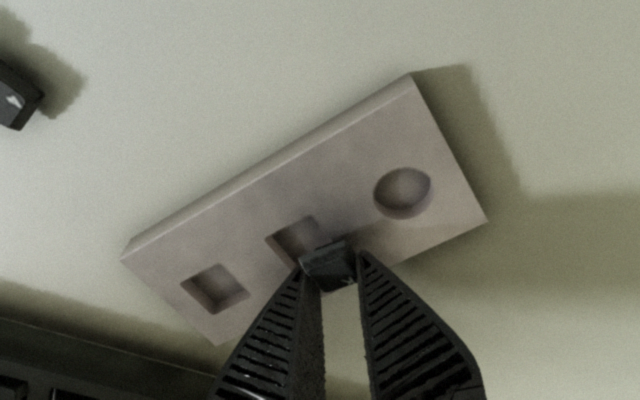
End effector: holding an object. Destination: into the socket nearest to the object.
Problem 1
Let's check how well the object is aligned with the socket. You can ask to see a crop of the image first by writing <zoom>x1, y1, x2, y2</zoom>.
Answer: <zoom>160, 110, 400, 350</zoom>
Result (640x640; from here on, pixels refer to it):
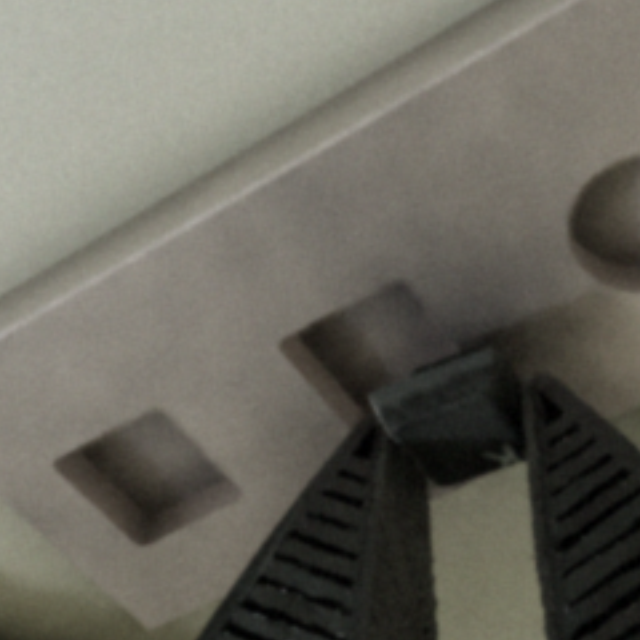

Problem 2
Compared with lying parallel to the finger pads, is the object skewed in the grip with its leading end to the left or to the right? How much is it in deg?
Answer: 1° left

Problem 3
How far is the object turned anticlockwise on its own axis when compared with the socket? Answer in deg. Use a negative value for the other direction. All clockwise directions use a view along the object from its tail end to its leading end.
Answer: -4

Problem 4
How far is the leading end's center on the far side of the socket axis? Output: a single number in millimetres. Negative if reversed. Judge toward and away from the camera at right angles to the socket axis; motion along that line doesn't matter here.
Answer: +0.4

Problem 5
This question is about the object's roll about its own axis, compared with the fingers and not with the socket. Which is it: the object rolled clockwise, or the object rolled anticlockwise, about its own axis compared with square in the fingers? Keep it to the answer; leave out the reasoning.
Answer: anticlockwise

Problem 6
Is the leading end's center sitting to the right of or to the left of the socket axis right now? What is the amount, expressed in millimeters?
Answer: 10.8 mm right

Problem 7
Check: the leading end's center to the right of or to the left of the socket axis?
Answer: right

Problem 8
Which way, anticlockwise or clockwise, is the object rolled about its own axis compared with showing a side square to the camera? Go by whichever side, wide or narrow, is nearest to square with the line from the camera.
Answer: anticlockwise

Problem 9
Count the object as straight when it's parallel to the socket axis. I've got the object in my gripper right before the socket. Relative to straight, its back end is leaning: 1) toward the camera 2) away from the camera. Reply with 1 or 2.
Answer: 2

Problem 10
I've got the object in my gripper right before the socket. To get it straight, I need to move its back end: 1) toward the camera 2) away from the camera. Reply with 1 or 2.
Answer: 1
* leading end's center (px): [462, 382]
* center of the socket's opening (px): [379, 362]
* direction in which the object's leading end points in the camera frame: [0.01, -0.64, 0.77]
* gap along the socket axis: 3.1 mm
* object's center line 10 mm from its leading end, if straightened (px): [464, 434]
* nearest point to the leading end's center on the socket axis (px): [378, 377]
